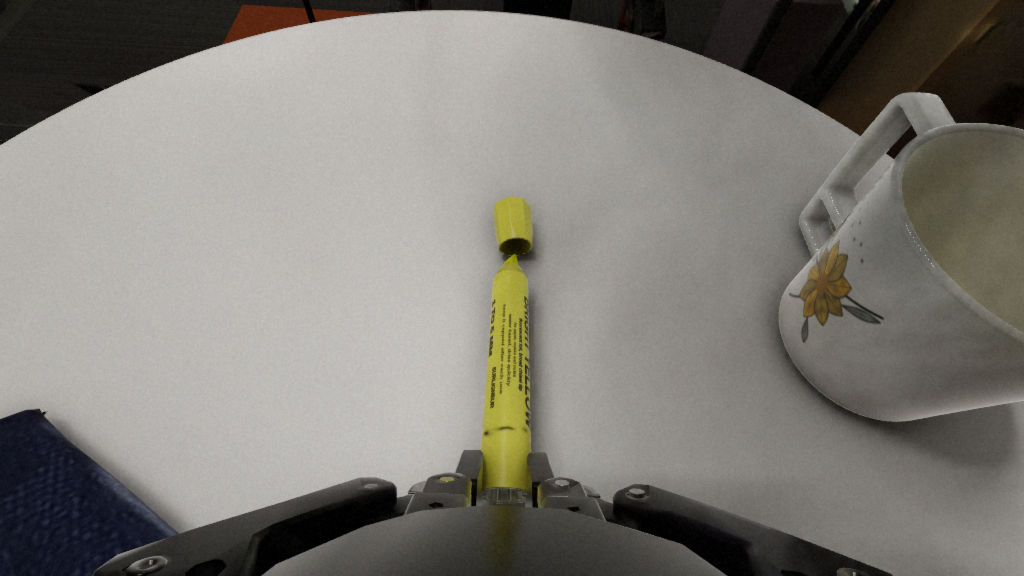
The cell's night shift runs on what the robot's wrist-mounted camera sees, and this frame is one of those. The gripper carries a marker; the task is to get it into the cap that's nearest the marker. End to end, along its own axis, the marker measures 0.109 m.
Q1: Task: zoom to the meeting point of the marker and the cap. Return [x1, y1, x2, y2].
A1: [460, 220, 560, 320]
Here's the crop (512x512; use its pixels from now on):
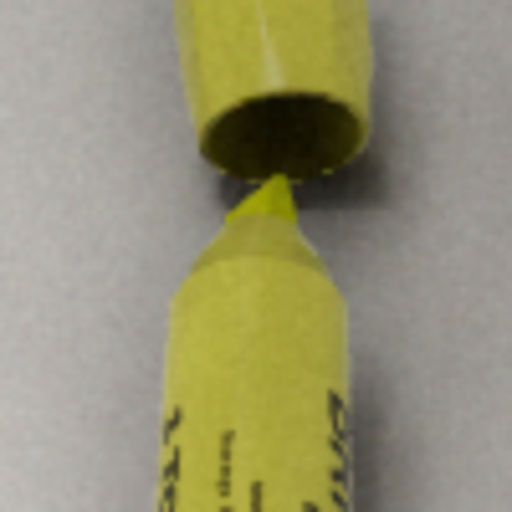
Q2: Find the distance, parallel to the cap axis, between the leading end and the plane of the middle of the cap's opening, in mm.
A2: 5 mm
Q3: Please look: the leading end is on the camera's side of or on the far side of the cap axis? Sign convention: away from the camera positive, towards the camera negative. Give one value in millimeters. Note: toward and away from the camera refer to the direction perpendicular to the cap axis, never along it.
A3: 0
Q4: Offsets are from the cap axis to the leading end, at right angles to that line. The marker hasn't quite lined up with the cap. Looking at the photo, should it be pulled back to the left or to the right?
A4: It should be pulled back to the right.
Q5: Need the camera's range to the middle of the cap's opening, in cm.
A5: 23.1 cm
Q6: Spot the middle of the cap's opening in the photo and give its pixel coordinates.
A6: x=284, y=139
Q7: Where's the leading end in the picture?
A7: x=266, y=182
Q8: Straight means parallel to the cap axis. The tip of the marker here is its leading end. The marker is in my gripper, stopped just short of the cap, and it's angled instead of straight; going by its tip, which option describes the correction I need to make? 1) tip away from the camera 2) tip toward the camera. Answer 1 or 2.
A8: 2
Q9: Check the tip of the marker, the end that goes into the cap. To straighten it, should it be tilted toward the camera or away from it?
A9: Toward the camera
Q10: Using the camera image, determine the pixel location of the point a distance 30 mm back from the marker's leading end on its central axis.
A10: x=259, y=440
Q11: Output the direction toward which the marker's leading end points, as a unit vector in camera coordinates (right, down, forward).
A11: [0.02, -0.77, 0.64]
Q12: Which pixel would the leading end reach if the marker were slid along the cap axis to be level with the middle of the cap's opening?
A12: x=262, y=141
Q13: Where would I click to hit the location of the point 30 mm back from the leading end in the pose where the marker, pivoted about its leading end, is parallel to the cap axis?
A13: x=295, y=474
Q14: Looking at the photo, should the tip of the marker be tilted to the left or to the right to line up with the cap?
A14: To the left.
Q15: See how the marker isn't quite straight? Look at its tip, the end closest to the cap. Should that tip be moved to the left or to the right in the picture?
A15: Left
